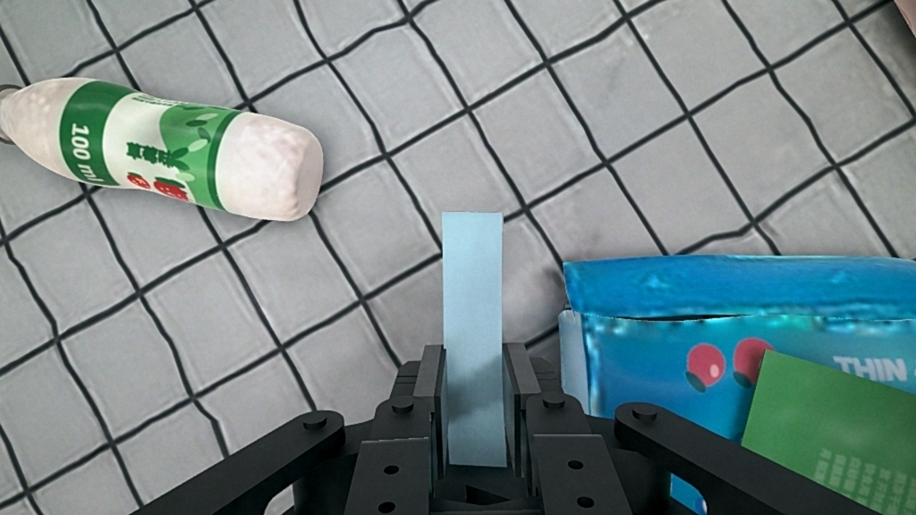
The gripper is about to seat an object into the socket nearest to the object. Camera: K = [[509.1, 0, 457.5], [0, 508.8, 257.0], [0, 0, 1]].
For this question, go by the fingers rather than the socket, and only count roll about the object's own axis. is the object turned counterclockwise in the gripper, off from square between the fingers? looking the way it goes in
no
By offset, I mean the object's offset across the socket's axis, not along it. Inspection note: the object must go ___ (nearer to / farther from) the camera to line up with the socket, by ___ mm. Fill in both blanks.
Farther from, 4.3 mm
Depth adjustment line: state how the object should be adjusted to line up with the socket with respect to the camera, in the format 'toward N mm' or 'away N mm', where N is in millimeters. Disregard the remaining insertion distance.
away 4.3 mm
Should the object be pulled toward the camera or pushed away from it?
pushed
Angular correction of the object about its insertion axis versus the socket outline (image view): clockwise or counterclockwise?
counterclockwise
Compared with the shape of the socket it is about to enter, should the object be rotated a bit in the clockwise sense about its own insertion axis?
No
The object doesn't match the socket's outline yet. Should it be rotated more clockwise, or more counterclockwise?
It should be rotated more counterclockwise.
